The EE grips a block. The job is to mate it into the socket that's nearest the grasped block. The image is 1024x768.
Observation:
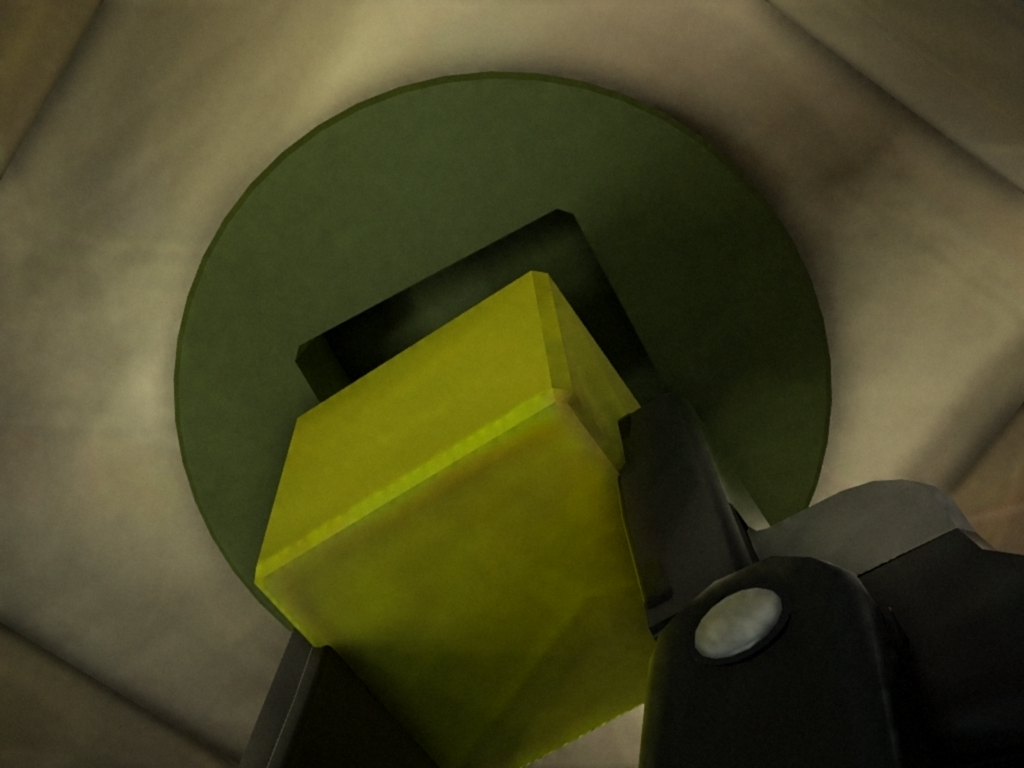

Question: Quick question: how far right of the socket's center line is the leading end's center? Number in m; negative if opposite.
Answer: -0.0003
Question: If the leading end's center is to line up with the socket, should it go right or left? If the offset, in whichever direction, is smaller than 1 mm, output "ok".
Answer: ok
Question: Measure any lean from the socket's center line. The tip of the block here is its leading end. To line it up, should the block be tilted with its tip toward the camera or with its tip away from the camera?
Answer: Tilt it 10.9° with its tip away from the camera.
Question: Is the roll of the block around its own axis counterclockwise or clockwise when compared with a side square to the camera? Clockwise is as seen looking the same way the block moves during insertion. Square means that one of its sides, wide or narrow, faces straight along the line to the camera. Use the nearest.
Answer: Counterclockwise
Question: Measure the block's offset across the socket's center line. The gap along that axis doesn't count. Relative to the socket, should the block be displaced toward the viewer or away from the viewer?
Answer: Toward the viewer
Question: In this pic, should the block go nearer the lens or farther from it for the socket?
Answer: Nearer
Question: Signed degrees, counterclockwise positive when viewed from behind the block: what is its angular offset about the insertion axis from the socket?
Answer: +5.4
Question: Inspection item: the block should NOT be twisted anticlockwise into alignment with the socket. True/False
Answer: True
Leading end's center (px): (496, 452)
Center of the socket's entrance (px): (501, 412)
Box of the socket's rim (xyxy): [288, 201, 709, 606]
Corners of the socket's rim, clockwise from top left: (288, 351), (569, 201), (709, 472), (440, 606)
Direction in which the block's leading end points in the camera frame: [-0.04, -0.43, 0.90]
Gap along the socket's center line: 0.0096 m
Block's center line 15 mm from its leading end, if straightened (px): (493, 502)
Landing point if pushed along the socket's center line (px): (498, 426)
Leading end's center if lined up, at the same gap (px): (500, 437)
